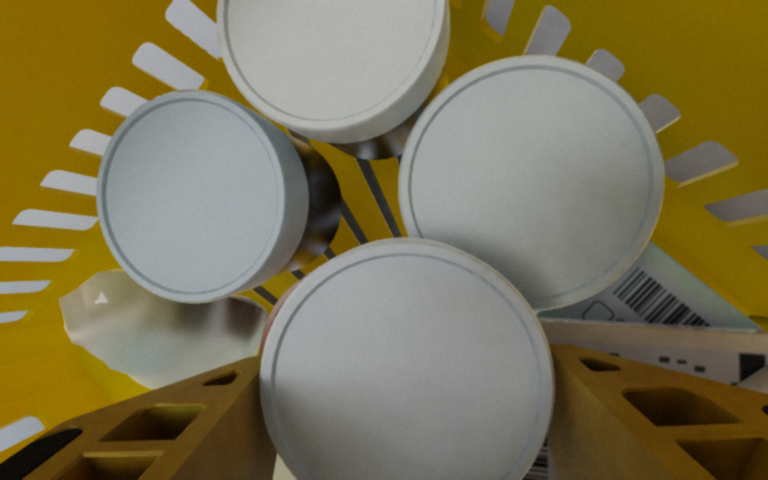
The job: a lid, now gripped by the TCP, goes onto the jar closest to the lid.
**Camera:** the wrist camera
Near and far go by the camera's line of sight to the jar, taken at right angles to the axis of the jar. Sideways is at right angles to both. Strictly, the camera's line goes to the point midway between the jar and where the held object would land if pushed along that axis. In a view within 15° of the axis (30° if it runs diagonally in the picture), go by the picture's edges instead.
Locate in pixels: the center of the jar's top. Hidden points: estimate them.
[352, 364]
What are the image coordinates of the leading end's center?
[404, 362]
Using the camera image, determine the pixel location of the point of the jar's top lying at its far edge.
[305, 445]
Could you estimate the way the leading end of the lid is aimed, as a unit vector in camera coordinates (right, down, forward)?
[0.05, -0.04, 1.00]
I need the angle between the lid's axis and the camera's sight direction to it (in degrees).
18°
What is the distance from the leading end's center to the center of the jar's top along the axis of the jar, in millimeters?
7.8 mm
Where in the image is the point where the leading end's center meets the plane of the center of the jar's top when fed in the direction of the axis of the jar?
[409, 351]
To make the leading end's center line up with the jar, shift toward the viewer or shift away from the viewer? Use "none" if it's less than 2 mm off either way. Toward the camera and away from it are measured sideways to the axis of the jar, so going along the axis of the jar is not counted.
away
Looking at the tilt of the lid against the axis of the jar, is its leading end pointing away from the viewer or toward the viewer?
away
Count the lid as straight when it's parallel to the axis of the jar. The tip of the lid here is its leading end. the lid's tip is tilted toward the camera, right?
no
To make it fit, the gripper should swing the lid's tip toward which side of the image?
Right
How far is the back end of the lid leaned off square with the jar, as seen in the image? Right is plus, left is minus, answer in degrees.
6°
